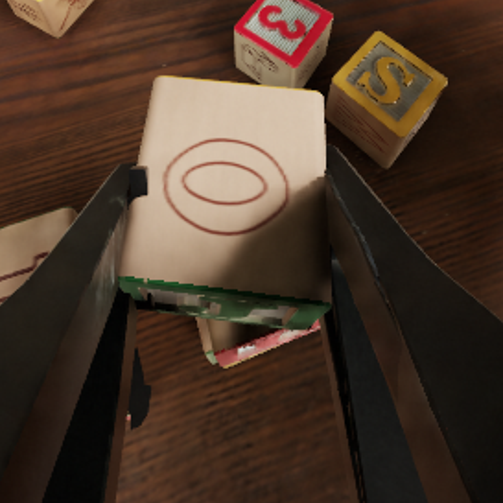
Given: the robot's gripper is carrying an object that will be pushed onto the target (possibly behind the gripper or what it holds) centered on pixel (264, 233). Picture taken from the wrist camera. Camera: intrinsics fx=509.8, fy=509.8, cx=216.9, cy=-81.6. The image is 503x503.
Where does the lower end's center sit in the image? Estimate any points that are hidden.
[227, 223]
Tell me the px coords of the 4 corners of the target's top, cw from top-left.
[175, 178], [303, 137], [368, 297], [215, 357]
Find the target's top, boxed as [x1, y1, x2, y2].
[175, 137, 368, 357]
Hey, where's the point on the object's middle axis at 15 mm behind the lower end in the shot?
[228, 201]
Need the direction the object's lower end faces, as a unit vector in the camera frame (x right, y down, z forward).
[-0.01, 0.69, 0.72]
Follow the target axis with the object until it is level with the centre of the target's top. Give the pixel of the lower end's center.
[227, 228]
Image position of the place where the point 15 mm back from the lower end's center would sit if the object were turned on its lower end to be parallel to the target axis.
[224, 200]
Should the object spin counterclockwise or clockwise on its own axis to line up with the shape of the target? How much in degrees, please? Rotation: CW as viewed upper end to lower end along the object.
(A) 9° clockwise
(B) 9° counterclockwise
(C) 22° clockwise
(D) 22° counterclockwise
D
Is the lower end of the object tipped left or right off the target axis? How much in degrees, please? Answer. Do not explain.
3° left
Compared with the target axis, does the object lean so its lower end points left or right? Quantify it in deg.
3° left
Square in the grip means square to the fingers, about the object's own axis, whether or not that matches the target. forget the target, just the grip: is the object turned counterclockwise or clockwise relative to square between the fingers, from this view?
clockwise
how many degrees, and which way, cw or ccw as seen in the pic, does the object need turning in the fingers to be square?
8° ccw
